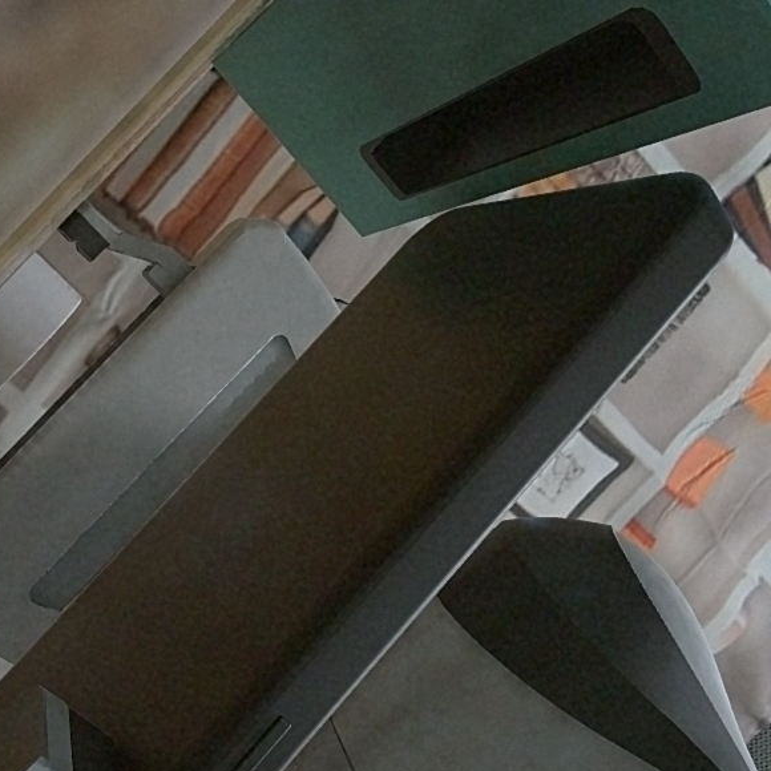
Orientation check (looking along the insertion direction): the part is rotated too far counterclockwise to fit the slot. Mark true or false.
False
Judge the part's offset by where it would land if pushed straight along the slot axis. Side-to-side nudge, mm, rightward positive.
-21.7 mm
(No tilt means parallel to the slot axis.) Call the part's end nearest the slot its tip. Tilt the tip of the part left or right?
Left
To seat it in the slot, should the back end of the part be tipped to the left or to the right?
right
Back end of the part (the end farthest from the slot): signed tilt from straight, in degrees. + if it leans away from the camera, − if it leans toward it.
2.0°
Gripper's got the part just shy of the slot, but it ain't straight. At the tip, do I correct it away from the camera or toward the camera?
Away
